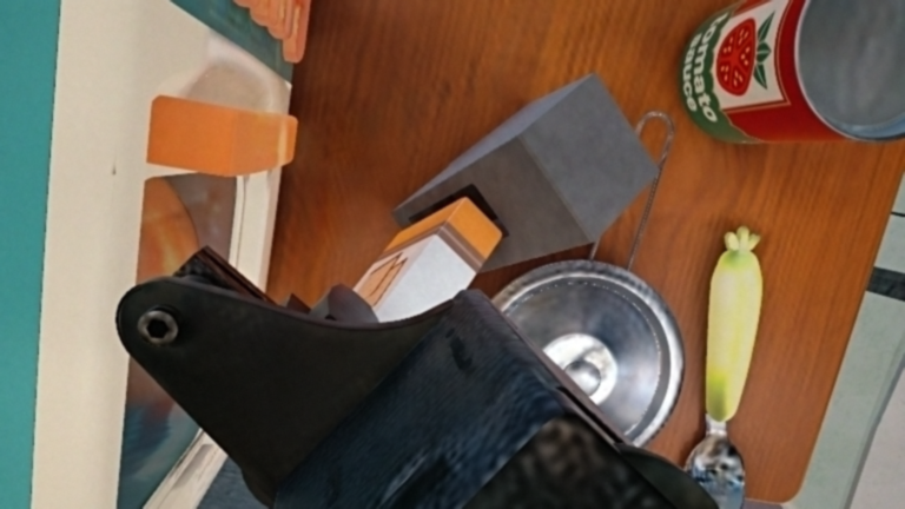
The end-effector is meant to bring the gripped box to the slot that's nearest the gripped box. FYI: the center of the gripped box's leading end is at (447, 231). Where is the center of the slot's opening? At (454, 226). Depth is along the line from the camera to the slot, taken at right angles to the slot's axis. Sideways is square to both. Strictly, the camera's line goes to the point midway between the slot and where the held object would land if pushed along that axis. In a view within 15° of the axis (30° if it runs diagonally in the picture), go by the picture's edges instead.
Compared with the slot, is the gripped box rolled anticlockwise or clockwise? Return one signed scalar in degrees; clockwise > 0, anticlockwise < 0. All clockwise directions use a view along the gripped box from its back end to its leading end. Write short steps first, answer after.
Across its leading end, its midline runs from (429, 214) to (465, 249)
Matched to the slot, that would run from (429, 214) to (465, 249)
So it's rolled about 0°
Final answer: 0
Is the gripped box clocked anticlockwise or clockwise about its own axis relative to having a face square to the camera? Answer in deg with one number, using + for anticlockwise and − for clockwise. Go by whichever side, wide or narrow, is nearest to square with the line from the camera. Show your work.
Across its leading end, its midline runs from (429, 214) to (465, 249)
Square to the camera, that would run from (427, 216) to (468, 247)
So it's rolled about 15° clockwise
Final answer: -15
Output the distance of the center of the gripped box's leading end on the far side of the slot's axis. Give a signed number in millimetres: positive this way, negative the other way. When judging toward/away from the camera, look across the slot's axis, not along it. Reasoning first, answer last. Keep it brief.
Leading end at (447, 231), slot at (454, 226)
Gap along the axis ≈ 6.5 mm
Pushed straight in, it lands at (460, 221)
Its miss has a component of 8.0 px nearer to the camera
Scale that way ≈ 1.44 px/mm
Offset = 8.0 / 1.44 = 5.6 mm
Final answer: -5.6
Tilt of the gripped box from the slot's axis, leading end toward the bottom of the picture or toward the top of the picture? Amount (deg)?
10° up
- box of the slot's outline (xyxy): [407, 182, 510, 260]
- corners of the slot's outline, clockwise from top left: (407, 218), (472, 182), (510, 235), (439, 260)
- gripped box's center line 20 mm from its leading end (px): (415, 274)
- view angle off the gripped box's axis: 60°
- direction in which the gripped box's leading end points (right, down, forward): [0.52, -0.71, 0.48]
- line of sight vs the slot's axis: 60°
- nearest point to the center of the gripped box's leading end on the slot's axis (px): (441, 236)
